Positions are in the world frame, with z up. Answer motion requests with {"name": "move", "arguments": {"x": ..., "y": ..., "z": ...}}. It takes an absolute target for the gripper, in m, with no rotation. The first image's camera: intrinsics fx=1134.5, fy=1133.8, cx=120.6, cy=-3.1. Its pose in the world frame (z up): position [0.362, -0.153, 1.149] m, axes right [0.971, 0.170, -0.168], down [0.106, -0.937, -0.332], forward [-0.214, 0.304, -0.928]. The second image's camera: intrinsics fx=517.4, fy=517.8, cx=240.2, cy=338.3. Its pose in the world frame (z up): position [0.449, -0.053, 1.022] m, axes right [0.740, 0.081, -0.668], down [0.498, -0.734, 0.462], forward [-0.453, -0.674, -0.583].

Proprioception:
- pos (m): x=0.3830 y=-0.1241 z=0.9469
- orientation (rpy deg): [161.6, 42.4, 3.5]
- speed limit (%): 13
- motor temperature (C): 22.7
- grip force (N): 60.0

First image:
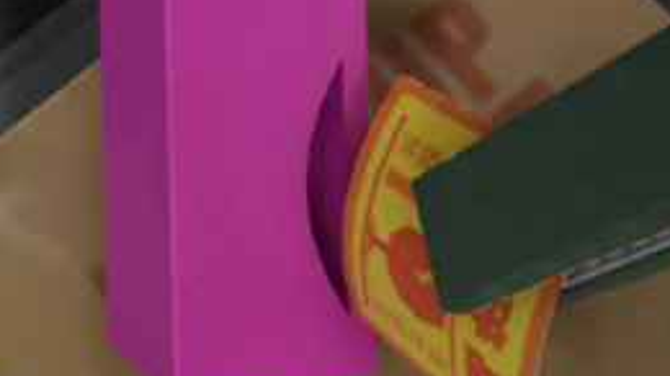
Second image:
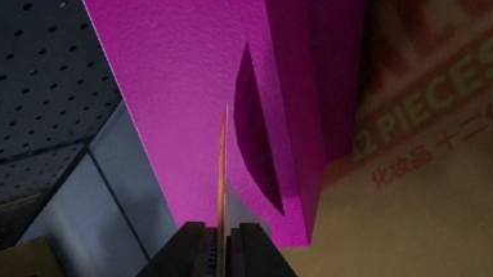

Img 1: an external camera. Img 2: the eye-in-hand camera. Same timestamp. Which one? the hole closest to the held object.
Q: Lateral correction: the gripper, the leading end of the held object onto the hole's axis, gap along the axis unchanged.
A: {"name": "move", "arguments": {"x": 0.3834, "y": -0.1242, "z": 0.9466}}
